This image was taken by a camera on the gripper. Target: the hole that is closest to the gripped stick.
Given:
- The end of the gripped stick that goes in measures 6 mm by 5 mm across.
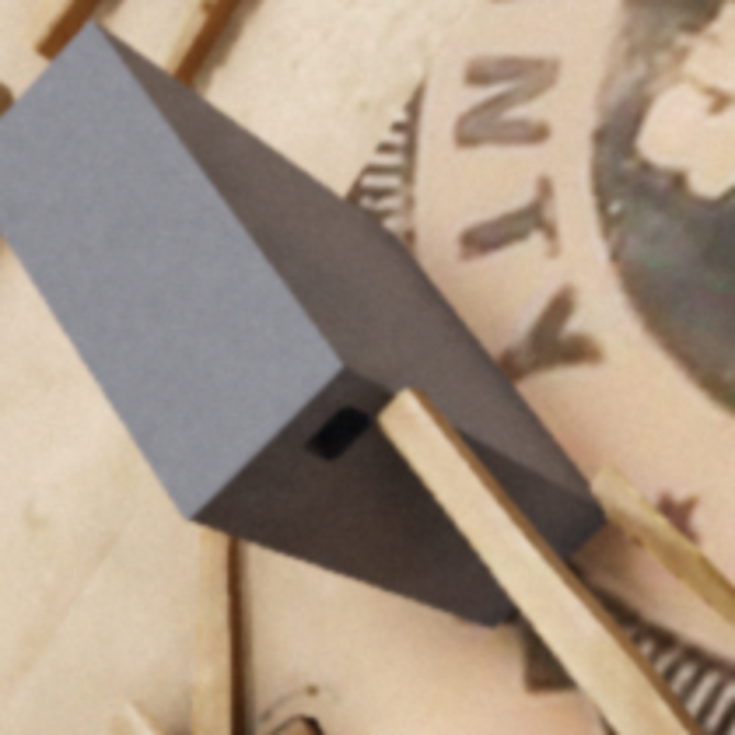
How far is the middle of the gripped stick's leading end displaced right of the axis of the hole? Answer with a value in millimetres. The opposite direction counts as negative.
6.7
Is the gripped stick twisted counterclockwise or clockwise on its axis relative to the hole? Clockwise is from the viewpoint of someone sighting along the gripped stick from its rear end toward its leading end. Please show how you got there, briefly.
Across its leading end, its midline runs from (384, 422) to (415, 389)
Matched to the hole, that would run from (383, 422) to (417, 389)
So it's rolled about 9° counterclockwise
=> Counterclockwise
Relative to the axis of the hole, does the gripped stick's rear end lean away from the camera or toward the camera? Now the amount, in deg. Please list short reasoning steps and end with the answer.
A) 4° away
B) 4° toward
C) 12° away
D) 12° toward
Leading end at (400, 406)
30 mm back along its center line: (581, 633)
If it were straight, that would be at (560, 623)
The difference has a component of 26.8 px away from the camera
At about 4.42 px/mm, that's 26.8 / 4.42 = 6.1 mm
Its rear end leans asin(6.1 / 30) = 12° that way, so its leading end points toward the camera
=> C
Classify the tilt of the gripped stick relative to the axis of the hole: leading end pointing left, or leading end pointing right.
Left
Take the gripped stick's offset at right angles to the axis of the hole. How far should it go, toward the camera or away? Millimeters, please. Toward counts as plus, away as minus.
-1.2 mm
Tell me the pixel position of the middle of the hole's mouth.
(338, 433)
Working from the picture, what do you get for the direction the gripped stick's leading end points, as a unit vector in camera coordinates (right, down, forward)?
[-0.62, -0.76, 0.19]
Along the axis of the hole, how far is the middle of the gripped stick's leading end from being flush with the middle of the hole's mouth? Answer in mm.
2.3 mm
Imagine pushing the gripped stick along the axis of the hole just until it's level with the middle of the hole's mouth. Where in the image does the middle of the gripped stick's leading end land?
(388, 390)
